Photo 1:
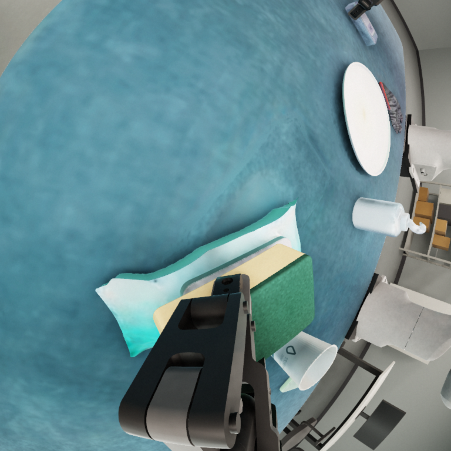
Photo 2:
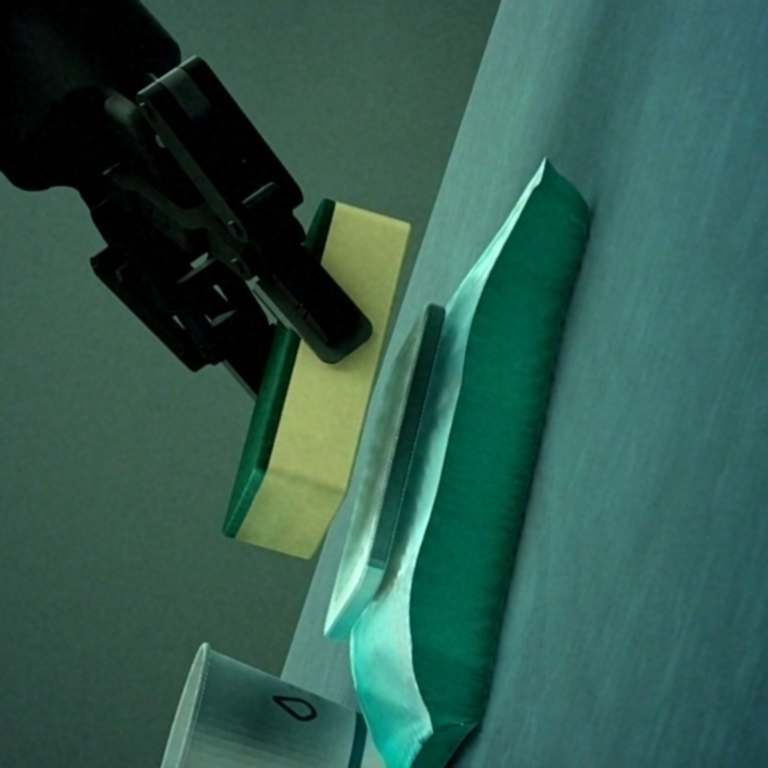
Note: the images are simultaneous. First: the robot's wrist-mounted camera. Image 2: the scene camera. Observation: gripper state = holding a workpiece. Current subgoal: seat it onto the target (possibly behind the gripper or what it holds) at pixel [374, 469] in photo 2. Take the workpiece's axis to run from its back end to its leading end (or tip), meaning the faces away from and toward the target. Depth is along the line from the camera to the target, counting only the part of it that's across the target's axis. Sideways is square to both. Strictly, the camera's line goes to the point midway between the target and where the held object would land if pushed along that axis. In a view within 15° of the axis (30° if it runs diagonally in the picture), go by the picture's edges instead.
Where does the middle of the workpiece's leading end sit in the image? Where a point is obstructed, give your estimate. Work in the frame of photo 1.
(233, 309)

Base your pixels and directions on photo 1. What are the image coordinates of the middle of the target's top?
(250, 295)

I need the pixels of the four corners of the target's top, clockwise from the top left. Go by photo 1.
(179, 290), (291, 233), (297, 295), (206, 353)

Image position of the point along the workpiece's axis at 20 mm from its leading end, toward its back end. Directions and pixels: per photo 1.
(249, 323)

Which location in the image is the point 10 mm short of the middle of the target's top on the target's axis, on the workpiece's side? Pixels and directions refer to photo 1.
(258, 300)

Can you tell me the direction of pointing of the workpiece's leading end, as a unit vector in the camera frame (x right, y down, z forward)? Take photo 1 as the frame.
[-0.50, -0.19, 0.84]

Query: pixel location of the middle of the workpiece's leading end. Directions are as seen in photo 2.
(361, 392)

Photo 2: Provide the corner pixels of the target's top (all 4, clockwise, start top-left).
(430, 293), (361, 581), (319, 642), (386, 369)

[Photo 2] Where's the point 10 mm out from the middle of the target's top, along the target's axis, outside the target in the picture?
(345, 461)

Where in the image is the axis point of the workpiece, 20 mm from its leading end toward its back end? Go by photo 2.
(305, 375)

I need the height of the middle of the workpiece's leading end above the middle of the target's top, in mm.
11.0

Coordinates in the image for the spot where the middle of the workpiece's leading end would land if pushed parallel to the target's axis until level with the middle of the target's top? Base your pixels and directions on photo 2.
(393, 401)

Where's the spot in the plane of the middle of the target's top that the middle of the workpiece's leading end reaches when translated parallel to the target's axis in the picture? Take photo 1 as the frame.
(225, 302)

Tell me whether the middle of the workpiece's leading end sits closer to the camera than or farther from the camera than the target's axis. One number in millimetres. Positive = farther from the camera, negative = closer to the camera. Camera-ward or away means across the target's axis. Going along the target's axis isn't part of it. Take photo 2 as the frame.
3.2

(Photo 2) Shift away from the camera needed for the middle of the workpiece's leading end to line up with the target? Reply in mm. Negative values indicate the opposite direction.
-3.2

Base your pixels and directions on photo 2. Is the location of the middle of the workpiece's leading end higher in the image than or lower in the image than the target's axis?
Higher

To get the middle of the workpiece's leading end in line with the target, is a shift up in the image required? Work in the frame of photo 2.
No

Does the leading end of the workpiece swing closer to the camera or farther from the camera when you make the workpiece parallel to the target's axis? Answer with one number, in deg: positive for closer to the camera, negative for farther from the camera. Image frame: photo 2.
0

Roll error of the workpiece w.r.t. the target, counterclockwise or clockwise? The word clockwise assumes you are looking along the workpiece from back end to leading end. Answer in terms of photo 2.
Counterclockwise

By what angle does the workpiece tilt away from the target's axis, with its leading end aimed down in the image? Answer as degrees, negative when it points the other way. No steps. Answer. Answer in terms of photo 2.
0

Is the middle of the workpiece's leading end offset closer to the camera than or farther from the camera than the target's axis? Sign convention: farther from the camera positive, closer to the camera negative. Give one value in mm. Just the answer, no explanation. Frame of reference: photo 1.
-16.5

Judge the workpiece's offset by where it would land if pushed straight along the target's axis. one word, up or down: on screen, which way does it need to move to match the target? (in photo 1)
up

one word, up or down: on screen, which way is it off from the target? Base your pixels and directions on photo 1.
down
